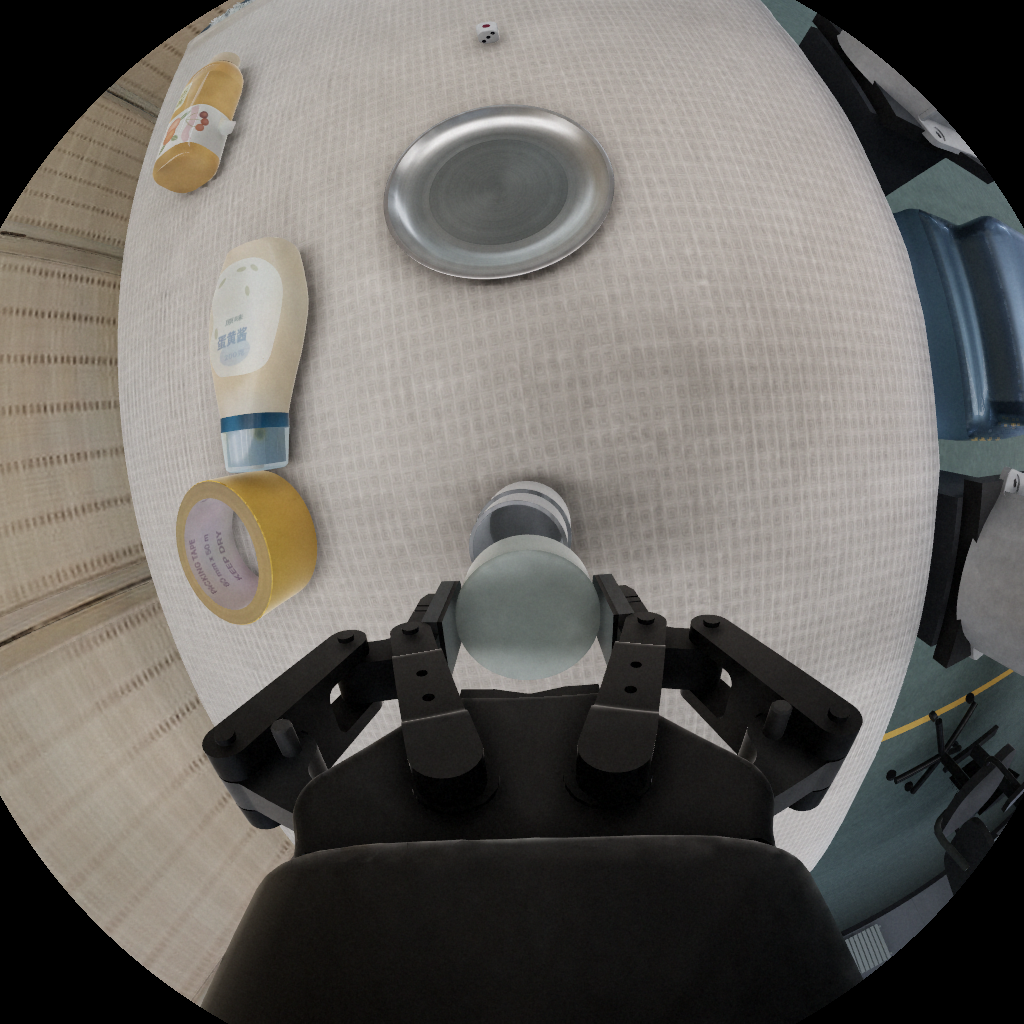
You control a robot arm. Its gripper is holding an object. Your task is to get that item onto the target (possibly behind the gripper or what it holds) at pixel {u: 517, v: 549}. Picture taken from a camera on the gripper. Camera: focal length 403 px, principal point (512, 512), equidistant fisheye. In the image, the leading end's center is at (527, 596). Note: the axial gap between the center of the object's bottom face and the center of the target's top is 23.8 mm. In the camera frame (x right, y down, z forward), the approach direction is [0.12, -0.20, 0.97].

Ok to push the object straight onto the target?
Not yet. Tilt the object's rear end 5° left and 2° farther from the camera, pivoting on its leading end. Move the object 9.2 mm left and 10.2 mm closer to the camera. Then push it straight on.
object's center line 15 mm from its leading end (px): (527, 612)
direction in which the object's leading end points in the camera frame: [0.03, -0.19, 0.98]
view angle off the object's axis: 23°
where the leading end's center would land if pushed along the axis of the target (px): (531, 575)
